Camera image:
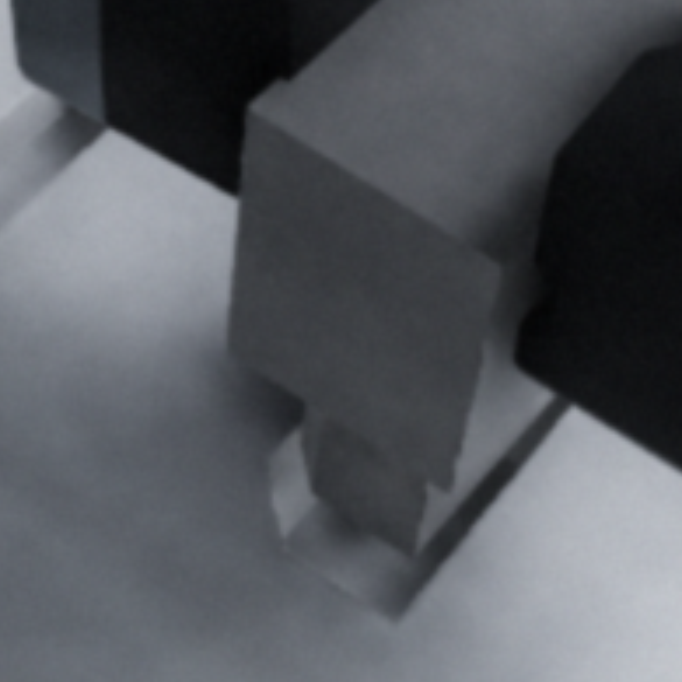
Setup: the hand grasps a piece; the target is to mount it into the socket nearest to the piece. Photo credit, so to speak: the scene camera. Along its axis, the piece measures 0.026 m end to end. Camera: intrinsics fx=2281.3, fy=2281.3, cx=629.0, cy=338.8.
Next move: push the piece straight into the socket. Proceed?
No. Move the piece 1.4 mm towards the camera. Then guide it straight in.
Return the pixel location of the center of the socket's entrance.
(420, 438)
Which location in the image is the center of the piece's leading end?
(441, 407)
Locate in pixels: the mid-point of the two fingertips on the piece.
(493, 232)
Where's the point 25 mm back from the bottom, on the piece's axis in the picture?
(518, 58)
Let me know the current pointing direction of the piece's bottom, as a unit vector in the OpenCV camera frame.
[-0.19, 0.61, 0.77]
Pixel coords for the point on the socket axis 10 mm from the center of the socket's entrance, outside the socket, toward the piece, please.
(448, 317)
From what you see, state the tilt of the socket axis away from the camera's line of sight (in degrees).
36°
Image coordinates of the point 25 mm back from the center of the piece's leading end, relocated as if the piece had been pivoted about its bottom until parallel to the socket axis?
(525, 62)
